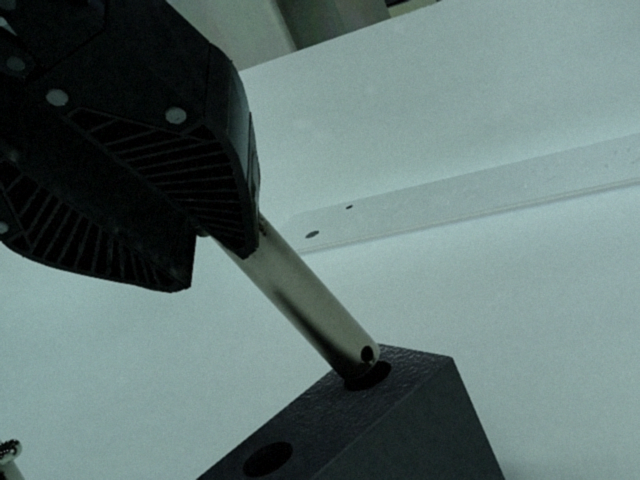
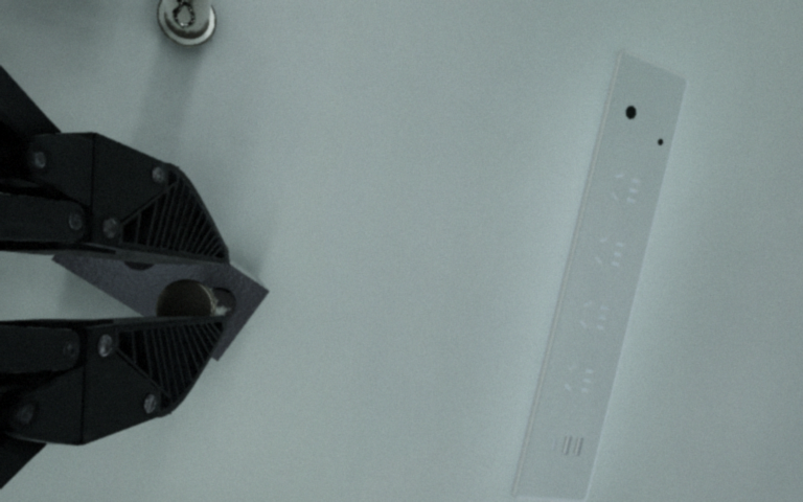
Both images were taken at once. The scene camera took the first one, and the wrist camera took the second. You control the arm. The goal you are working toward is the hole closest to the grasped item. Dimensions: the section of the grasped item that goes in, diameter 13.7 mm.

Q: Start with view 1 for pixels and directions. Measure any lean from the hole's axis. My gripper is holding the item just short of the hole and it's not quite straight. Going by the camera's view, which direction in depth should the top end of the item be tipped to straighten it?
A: Away from the camera
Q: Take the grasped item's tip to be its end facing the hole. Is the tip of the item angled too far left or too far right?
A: Too far right
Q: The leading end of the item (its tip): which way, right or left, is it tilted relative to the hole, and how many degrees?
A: Right, 15°
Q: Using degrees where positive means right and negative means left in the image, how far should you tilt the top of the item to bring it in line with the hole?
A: 15°
